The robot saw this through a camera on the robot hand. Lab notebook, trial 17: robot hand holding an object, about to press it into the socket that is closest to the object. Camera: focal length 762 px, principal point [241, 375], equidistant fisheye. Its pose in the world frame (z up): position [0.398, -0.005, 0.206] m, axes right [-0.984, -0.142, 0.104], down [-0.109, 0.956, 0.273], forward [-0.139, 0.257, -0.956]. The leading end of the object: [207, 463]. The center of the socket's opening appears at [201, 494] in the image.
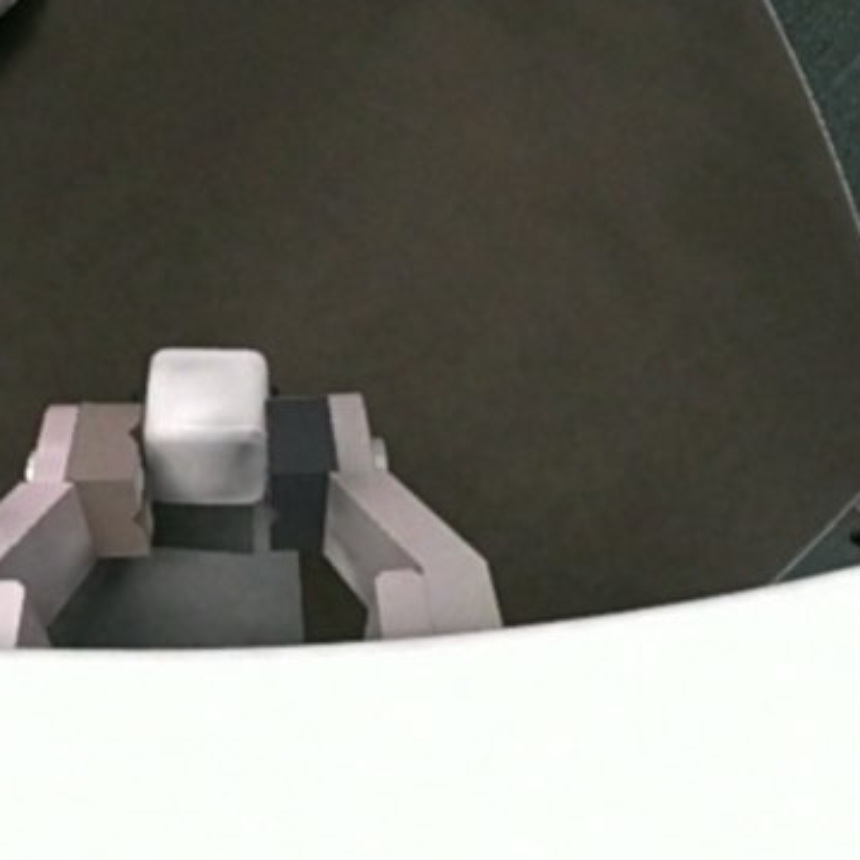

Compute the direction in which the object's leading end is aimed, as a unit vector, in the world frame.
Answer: [-0.14, 0.86, -0.49]
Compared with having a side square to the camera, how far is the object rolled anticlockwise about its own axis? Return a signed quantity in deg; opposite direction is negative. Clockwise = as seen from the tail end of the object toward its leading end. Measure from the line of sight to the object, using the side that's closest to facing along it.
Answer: -1
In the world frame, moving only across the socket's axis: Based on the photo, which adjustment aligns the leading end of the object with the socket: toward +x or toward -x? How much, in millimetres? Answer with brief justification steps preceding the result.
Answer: Move to the right ≈ 0.2 mm, along [-0.98, 0.09, 0.15]
Move away from the viewer ≈ 1.7 mm, along [-0.18, -0.52, -0.84]
x: 0.2 × -0.98 + 1.7 × -0.18 = -0.5 mm
Final answer: -x, 0.5 mm
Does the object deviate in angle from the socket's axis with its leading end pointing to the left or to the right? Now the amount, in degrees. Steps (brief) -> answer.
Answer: Leading end at [207, 463]
10 mm back along its center line: [207, 424]
If it were straight, that would be at [216, 426]
The difference has a component of 9.1 px to the left
At about 6.3 px/mm, that's 9.1 / 6.3 = 1.4 mm
Its tail end leans asin(1.4 / 10) = 8° that way, so its leading end points to the right
Final answer: right, 8 degrees
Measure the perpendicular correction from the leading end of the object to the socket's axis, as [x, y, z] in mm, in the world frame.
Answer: [-0.5, -0.8, -1.4]
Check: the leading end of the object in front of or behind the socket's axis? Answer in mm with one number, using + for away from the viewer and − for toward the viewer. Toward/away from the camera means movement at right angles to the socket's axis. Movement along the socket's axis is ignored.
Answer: -1.7
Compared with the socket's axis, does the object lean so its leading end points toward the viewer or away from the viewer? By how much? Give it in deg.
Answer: toward, 1 degree
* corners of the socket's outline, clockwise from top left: [141, 436], [262, 449], [267, 555], [132, 544]
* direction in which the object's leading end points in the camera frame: [-0.04, 0.71, 0.71]
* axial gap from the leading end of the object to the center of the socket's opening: 12.0 mm
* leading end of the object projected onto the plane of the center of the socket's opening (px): [198, 501]
